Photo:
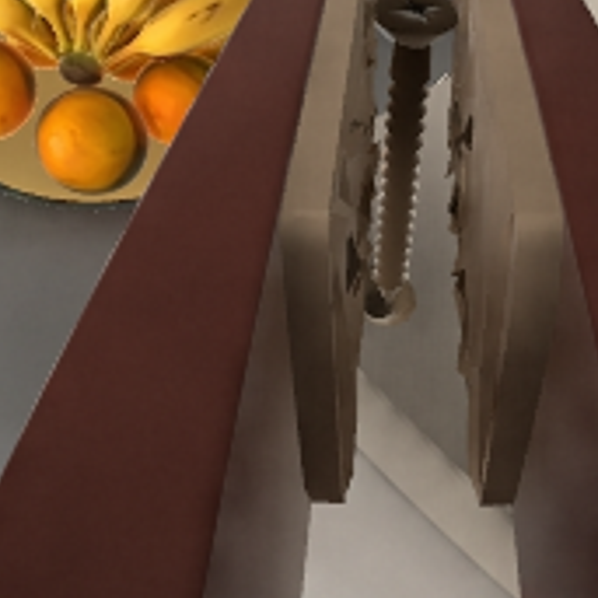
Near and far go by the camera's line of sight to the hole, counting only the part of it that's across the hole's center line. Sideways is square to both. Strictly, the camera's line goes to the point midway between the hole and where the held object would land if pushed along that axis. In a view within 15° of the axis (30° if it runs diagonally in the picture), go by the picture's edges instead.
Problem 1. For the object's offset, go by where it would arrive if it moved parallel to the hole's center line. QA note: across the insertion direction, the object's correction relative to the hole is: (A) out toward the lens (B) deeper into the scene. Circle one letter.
B
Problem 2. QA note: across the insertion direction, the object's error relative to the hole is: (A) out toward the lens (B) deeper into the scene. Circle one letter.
A
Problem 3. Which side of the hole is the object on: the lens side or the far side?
the lens side
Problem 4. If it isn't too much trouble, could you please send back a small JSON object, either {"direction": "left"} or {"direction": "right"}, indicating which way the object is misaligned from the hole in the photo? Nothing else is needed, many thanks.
{"direction": "right"}
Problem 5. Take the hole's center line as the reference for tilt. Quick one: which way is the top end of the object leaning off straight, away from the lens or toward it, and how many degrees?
Away from the lens, 7°
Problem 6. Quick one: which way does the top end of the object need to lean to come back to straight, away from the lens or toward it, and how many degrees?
Toward the lens, 7°
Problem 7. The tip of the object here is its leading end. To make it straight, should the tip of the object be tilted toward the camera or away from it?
The tip should be tilted 7° away from the camera.
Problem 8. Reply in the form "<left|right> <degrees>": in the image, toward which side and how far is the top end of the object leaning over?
left 14
